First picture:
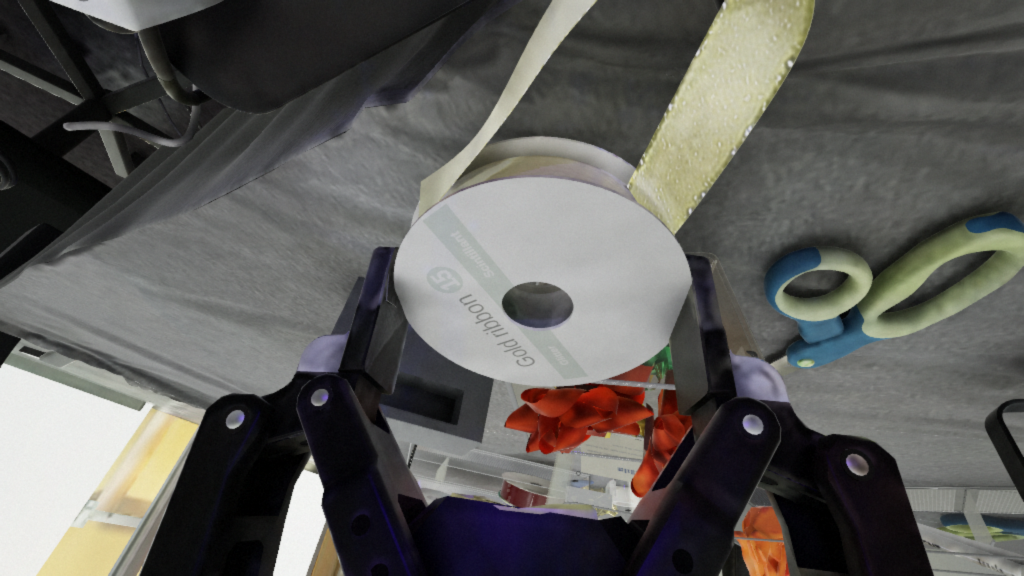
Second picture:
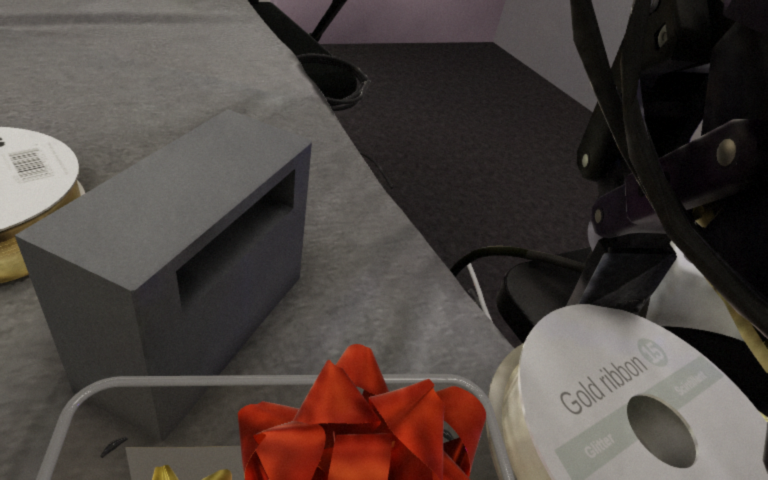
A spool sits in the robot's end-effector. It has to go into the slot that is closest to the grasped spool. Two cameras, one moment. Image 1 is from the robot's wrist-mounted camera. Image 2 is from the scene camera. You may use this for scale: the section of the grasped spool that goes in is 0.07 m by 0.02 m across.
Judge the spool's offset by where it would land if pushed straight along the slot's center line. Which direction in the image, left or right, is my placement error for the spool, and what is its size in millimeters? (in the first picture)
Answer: Right, 21.8 mm
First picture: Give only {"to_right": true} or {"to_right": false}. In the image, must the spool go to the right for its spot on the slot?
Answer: {"to_right": false}
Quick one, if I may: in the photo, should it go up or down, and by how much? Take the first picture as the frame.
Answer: Up, 15.7 mm
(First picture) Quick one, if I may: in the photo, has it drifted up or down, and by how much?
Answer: Down, 15.7 mm
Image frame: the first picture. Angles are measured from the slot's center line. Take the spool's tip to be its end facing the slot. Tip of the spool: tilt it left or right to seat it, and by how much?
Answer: Left by 5°
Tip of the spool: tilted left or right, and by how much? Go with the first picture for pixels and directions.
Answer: Right by 5°
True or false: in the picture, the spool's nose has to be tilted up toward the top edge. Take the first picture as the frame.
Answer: True
